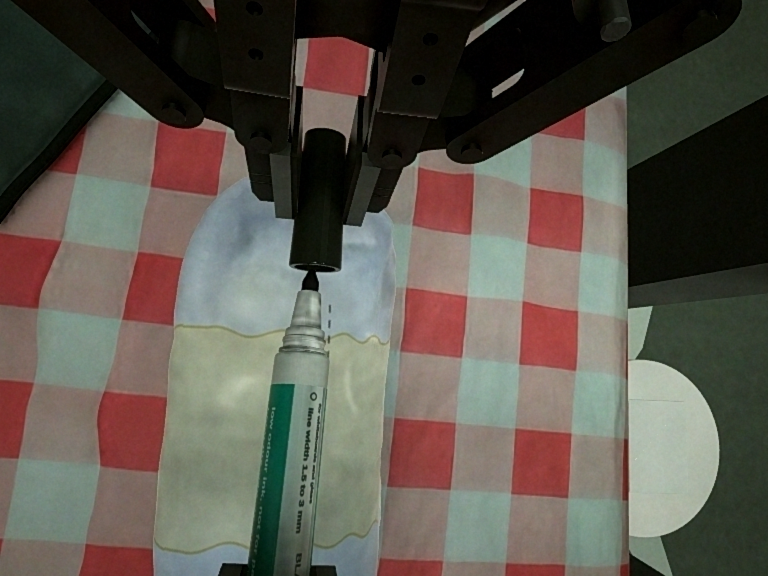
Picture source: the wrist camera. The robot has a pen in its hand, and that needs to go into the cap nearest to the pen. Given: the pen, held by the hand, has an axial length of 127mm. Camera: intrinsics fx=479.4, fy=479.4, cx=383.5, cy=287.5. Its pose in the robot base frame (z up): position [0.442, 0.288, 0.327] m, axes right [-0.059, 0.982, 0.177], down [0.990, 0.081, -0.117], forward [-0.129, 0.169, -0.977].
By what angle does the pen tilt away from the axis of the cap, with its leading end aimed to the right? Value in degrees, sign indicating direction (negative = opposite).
2
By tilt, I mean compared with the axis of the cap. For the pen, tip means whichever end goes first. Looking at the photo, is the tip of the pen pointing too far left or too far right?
It's pointing too far right.
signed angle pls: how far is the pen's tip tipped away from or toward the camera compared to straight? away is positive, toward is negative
+11°
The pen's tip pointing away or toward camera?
away
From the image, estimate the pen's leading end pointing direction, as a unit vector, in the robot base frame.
[-0.98, 0.03, -0.19]
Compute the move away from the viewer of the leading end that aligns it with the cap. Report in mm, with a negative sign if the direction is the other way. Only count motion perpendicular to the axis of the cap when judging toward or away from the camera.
3.5
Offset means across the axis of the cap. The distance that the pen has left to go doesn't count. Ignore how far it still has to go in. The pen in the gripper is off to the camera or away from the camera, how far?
To the camera, 3.5 mm.
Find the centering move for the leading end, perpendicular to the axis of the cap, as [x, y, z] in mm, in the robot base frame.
[0.0, 1.0, -3.5]
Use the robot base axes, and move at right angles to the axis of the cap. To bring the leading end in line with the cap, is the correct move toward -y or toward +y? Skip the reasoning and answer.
+y
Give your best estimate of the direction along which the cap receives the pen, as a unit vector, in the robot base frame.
[-1.00, 0.00, 0.00]
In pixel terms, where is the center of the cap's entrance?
(315, 268)
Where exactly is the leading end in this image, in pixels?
(312, 269)
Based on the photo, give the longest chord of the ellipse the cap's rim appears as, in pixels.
41
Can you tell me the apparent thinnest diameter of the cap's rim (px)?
6
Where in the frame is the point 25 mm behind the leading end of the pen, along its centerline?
(303, 350)
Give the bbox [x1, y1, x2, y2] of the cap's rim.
[294, 264, 335, 271]
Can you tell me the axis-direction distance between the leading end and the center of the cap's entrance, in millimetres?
1.1
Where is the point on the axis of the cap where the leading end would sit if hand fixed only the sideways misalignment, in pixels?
(314, 271)
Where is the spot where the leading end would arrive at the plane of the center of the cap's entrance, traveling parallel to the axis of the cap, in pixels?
(312, 266)
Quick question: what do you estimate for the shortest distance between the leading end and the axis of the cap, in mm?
3.6
